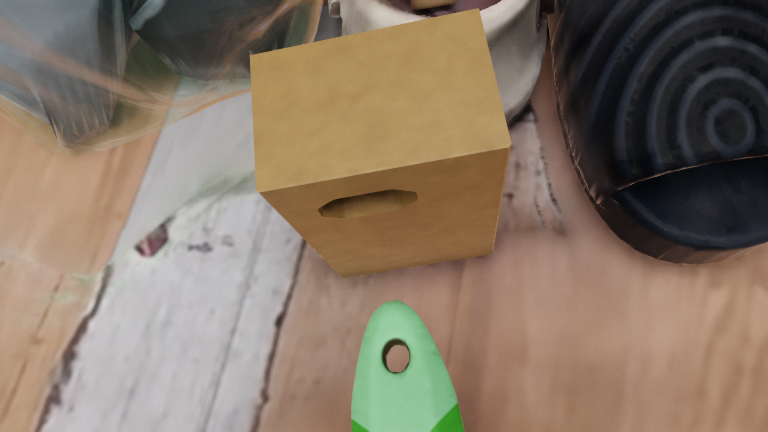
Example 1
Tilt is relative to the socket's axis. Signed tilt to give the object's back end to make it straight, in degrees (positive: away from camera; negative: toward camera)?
+9°
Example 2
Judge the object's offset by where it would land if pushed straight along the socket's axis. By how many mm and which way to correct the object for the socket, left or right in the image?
3.1 mm left
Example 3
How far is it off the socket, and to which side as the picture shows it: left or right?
3.1 mm to the right
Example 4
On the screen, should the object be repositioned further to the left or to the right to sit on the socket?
It should be repositioned further to the left.
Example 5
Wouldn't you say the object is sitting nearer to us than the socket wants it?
Yes
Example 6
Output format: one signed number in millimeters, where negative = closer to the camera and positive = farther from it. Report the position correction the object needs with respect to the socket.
3.4
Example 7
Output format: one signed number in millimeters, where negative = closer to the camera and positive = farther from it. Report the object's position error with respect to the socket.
-3.4
